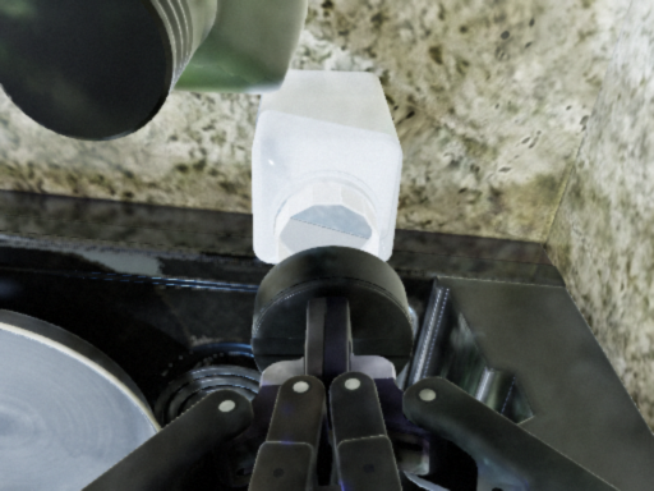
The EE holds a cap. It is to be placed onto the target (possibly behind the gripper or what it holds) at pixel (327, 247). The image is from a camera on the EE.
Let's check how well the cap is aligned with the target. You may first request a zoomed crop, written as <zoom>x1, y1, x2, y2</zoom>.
<zoom>140, 60, 500, 420</zoom>
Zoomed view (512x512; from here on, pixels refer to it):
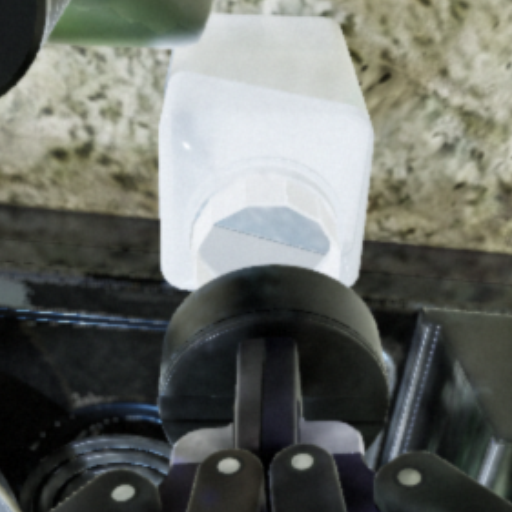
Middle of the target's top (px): (266, 267)
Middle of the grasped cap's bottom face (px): (271, 351)
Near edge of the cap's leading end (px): (267, 262)
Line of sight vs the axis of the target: 32°
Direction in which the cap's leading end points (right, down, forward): [-0.04, -0.58, 0.82]
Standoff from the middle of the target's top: 63.4 mm
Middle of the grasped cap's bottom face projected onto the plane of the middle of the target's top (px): (265, 228)

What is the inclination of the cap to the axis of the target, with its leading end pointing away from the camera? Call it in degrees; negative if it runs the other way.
-4

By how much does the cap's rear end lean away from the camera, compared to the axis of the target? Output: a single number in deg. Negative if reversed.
4

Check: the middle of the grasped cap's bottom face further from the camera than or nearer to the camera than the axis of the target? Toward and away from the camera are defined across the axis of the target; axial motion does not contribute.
Nearer

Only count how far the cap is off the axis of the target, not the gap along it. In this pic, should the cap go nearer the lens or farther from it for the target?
Farther

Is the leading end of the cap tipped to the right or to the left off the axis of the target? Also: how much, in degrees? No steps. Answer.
Left, 1°
